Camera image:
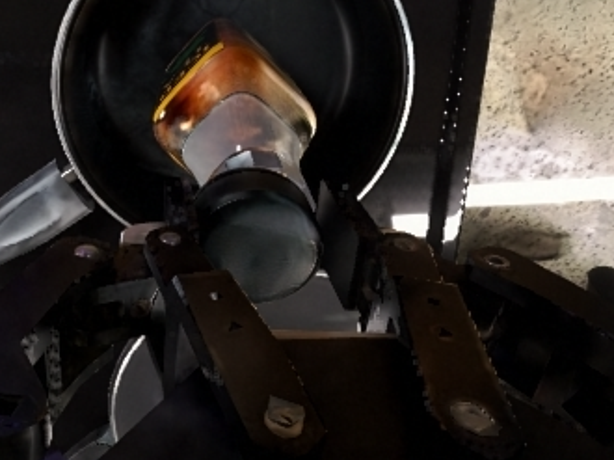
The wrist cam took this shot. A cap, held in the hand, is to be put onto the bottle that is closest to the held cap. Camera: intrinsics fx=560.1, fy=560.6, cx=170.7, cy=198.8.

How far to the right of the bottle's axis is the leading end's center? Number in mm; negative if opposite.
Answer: -4.2
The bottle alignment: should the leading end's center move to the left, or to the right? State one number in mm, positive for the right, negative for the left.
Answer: 4.2
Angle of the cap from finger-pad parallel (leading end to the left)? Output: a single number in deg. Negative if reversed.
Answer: -1.8
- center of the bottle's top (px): (261, 214)
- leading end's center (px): (250, 221)
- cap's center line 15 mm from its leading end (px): (256, 245)
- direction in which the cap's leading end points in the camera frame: [0.01, -0.43, 0.90]
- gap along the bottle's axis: 5.9 mm
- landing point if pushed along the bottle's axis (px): (248, 213)
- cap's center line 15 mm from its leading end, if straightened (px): (255, 245)
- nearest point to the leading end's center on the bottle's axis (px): (264, 223)
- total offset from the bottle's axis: 4.5 mm
